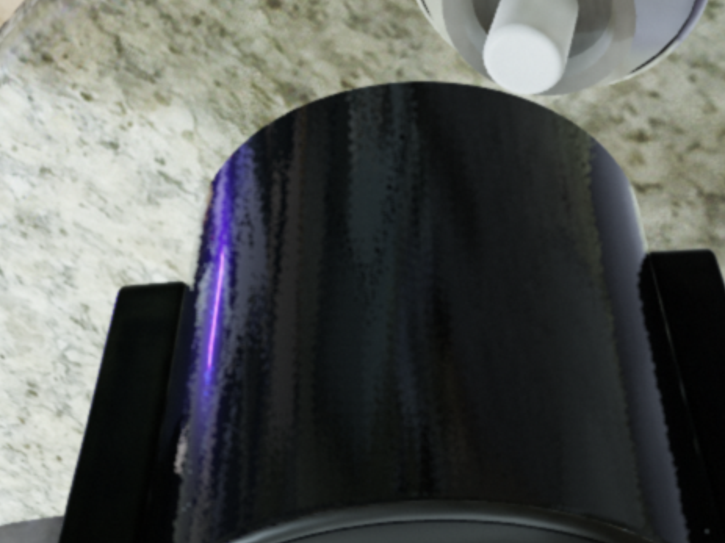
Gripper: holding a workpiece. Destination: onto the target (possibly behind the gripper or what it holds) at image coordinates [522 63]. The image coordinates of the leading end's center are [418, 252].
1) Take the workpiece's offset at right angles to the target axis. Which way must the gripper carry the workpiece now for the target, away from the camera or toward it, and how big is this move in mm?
Toward the camera, 3.7 mm.

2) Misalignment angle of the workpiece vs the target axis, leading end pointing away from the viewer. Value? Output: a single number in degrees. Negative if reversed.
-1
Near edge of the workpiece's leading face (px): [471, 83]

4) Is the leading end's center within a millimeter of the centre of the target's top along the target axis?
No
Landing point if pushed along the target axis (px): [481, 72]
